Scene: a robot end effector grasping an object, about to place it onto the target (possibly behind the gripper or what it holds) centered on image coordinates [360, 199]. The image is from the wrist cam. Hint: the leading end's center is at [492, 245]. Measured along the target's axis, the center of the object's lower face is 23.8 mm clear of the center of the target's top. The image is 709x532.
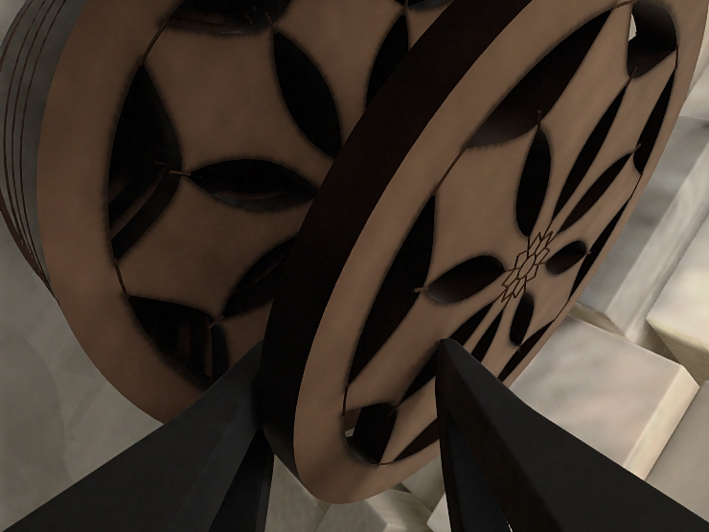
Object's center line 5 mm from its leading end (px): [509, 256]
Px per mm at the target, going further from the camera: 3.2
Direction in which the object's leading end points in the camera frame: [-0.70, -0.52, 0.49]
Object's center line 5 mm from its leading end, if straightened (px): [508, 252]
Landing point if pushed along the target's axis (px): [426, 219]
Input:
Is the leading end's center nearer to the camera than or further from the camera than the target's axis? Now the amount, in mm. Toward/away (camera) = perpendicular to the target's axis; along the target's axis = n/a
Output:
23.4 mm further
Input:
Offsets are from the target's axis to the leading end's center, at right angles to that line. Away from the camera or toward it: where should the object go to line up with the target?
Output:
Toward it
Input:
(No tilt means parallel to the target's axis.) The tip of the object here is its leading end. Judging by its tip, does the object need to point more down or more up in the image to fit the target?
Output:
down
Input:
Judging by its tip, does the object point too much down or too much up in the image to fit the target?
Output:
up
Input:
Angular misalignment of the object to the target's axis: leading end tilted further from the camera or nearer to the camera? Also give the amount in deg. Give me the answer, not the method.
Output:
16 degrees nearer
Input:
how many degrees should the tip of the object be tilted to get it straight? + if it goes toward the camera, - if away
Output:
-16°
